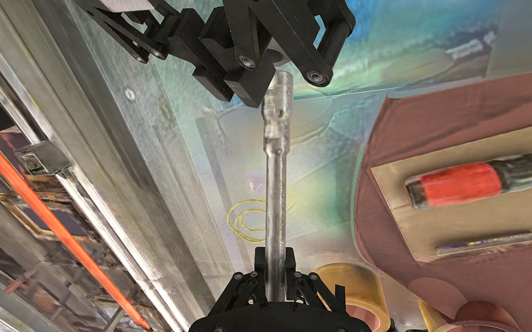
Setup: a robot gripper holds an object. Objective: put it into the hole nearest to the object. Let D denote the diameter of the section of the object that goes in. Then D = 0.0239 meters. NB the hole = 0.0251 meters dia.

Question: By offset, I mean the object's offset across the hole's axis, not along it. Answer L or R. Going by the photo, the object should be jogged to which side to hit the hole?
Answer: L

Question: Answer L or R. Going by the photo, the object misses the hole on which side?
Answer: R

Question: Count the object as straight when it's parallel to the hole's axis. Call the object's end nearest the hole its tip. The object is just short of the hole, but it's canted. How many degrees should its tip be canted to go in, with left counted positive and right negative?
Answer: -3°

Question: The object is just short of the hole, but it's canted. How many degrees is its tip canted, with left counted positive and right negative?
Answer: +3°

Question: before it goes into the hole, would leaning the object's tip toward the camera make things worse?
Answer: no

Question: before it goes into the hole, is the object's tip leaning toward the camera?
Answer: no

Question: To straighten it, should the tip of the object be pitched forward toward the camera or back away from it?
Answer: The tip should be pitched forward toward the camera.
